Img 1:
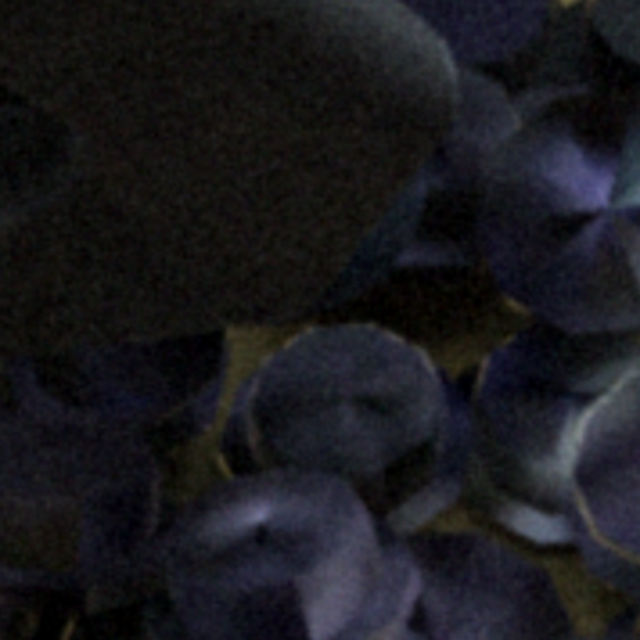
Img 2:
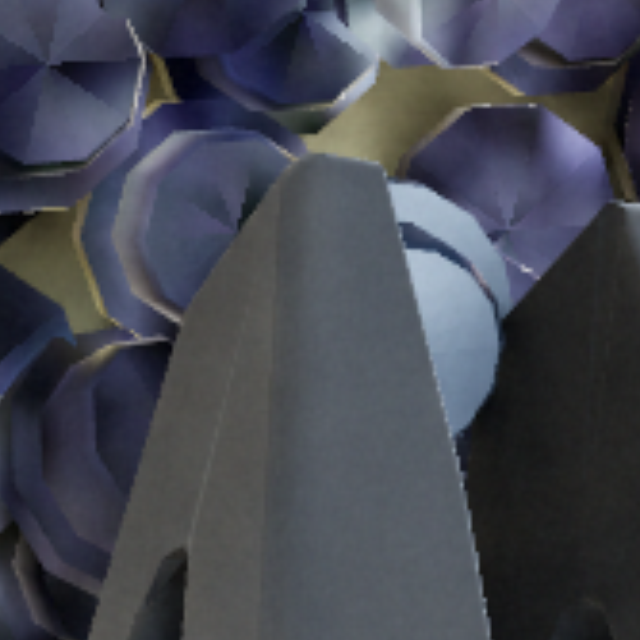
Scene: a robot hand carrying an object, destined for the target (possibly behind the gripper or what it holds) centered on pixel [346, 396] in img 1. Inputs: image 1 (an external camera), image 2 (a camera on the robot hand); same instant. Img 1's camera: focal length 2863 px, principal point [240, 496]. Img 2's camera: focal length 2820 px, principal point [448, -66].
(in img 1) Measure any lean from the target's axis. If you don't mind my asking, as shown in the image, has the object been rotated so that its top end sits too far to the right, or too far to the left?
Its top end sits 11° too far to the left.

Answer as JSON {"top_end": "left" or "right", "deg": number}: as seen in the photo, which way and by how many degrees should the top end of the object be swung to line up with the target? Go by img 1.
{"top_end": "right", "deg": 11}

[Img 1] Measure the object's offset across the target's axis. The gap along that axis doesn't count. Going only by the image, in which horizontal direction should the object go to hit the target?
Rightward

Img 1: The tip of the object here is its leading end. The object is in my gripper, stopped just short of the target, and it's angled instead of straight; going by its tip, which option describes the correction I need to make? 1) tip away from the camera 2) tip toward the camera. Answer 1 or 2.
1
